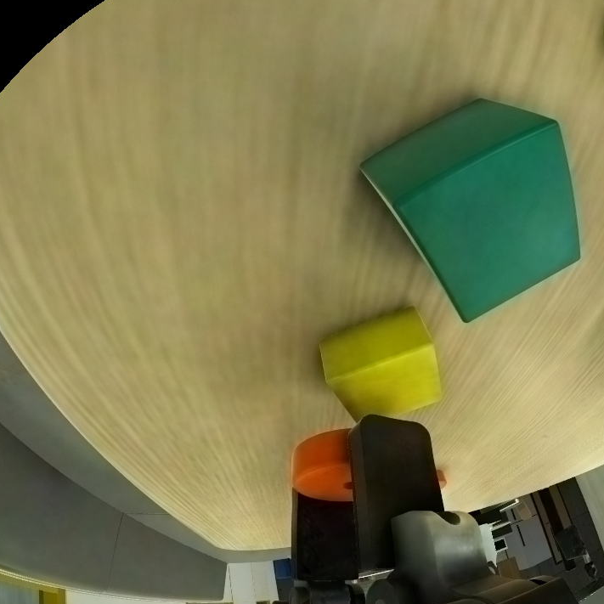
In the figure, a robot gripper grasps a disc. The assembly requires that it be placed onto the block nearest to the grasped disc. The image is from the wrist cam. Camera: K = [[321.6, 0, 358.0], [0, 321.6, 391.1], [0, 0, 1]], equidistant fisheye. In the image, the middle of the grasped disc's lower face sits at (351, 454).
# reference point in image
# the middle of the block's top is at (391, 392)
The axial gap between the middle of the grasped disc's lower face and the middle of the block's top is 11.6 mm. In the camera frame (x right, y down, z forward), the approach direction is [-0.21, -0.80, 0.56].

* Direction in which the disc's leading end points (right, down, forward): [-0.07, -0.82, 0.57]
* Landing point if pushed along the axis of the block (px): (344, 422)
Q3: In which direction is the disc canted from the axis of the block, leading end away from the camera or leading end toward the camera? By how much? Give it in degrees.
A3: Away, 1 deg
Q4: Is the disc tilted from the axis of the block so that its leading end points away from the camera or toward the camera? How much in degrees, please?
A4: Away, 1 deg
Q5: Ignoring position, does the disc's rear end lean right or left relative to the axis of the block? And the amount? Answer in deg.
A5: Left, 8 deg
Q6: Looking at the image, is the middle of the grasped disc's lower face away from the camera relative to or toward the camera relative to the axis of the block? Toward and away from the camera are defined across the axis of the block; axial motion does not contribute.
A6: Away
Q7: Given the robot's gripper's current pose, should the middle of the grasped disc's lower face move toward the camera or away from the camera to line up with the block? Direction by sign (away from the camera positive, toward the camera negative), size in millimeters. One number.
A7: -10.4
